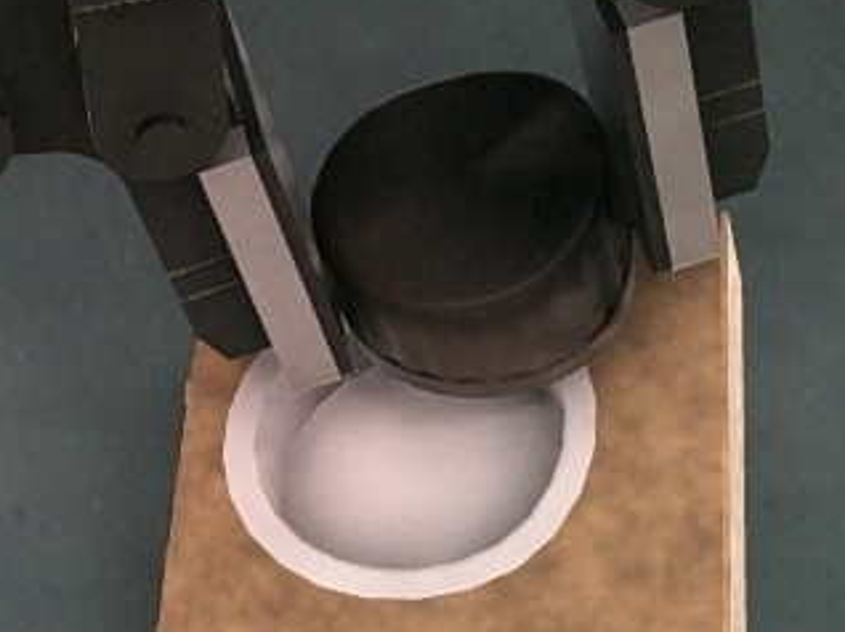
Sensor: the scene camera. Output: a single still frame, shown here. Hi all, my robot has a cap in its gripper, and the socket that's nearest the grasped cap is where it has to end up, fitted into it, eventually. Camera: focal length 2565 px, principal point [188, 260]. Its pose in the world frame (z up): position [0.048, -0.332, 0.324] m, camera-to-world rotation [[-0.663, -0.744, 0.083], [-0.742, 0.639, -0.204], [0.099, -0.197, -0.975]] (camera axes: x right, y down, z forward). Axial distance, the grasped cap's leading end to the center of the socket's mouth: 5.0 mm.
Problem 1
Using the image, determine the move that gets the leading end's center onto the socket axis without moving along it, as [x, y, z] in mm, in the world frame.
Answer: [-3.8, 16.9, 2.4]

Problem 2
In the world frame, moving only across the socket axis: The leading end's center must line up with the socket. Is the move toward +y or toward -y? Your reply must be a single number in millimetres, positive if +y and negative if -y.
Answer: +17

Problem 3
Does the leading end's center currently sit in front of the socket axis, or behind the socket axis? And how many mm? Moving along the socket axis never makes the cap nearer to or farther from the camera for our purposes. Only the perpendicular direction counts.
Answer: behind, 12 mm

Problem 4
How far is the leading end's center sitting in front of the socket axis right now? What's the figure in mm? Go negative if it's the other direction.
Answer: -12

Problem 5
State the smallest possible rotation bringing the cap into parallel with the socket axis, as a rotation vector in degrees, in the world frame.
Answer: [1, 1, 0]

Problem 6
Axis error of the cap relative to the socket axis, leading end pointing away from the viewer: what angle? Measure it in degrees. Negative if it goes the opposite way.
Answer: +1
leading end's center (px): [490, 272]
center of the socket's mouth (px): [410, 428]
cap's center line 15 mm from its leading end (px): [463, 189]
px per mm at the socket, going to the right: 9.8
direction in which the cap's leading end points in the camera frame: [0.27, 0.55, 0.79]
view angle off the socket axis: 34°
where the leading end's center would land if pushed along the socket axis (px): [499, 299]
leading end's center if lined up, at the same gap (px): [400, 403]
